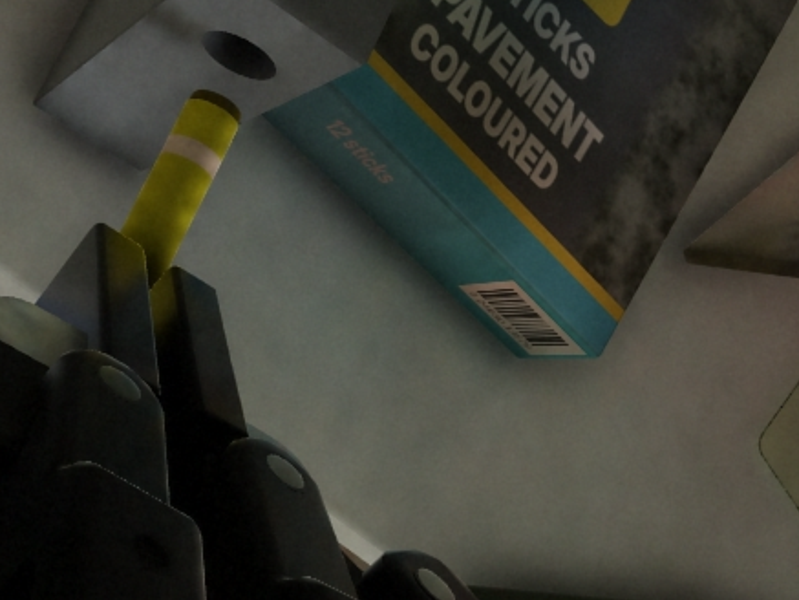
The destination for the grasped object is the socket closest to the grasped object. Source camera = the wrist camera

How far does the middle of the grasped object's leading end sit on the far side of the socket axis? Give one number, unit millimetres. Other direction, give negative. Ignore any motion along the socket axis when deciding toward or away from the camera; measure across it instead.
1.8
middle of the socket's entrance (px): (238, 55)
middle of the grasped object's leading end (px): (217, 103)
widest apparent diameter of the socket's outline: 82 px
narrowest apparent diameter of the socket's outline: 35 px
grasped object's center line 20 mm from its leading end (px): (154, 229)
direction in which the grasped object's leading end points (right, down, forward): [0.41, -0.88, 0.25]
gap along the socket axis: 6.8 mm
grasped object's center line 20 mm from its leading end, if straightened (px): (154, 229)
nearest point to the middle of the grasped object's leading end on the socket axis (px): (217, 97)
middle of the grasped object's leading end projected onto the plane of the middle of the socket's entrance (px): (238, 61)
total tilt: 0°
